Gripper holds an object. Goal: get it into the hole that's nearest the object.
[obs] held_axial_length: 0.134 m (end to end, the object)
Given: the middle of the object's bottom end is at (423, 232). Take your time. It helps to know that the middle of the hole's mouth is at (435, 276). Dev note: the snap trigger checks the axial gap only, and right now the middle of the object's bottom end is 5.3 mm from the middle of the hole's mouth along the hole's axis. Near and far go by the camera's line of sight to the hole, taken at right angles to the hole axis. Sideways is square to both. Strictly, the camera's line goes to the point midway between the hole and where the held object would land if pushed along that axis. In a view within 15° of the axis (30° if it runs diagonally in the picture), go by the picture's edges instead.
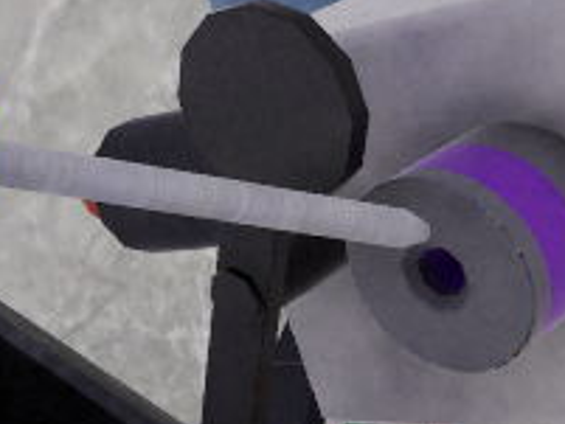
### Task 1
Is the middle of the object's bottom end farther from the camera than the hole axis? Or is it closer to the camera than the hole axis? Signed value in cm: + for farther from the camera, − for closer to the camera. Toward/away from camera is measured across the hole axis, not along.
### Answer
-0.8

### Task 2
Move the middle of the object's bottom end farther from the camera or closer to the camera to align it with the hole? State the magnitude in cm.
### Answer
Farther, 0.8 cm

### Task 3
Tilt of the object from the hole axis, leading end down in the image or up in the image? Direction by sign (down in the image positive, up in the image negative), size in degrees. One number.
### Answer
+28
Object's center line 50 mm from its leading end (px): (106, 180)
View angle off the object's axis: 43 degrees
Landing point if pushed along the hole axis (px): (446, 217)
